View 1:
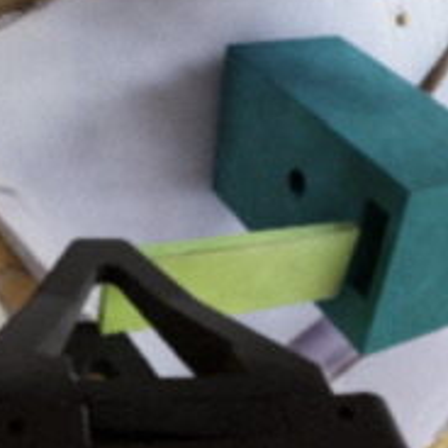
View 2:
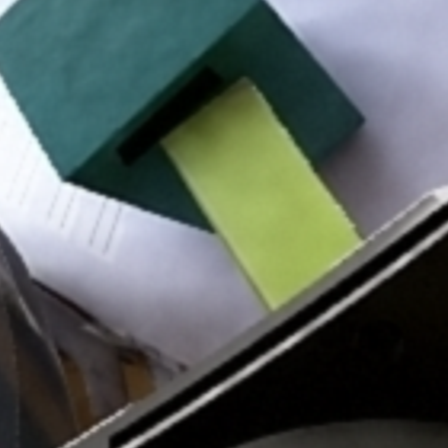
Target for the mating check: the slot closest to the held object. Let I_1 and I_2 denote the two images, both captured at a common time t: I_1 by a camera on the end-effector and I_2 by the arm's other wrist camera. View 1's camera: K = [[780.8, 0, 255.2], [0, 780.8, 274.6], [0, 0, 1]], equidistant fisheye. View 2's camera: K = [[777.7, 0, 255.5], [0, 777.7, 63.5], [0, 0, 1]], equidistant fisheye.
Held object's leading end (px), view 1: [344, 259]
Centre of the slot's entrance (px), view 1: [366, 250]
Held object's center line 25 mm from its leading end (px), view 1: [273, 269]
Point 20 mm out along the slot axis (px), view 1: [311, 264]
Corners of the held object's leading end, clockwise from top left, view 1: [351, 220], [360, 229], [336, 297], [328, 287]
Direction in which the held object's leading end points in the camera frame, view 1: [0.87, -0.13, 0.48]
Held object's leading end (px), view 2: [205, 111]
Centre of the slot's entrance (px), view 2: [166, 118]
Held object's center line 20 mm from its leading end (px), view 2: [250, 178]
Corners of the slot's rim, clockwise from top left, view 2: [106, 157], [207, 65], [225, 80], [128, 167]
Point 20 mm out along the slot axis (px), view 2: [213, 182]
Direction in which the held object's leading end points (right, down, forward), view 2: [-0.53, -0.74, 0.43]
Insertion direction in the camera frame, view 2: [-0.57, -0.67, 0.48]
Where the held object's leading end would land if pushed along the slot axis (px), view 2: [200, 104]
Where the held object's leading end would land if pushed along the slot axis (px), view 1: [349, 258]
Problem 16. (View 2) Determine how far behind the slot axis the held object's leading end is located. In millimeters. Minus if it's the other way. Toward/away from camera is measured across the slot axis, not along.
4.7
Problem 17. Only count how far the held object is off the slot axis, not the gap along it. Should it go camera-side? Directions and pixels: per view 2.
Yes.
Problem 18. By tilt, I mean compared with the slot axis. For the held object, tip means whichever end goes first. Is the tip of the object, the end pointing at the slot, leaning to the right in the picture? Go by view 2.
Yes
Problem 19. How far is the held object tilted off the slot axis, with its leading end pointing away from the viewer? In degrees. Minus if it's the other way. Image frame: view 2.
-4
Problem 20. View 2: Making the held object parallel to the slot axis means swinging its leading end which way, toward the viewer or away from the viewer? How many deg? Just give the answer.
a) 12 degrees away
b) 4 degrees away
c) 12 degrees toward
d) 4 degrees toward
b
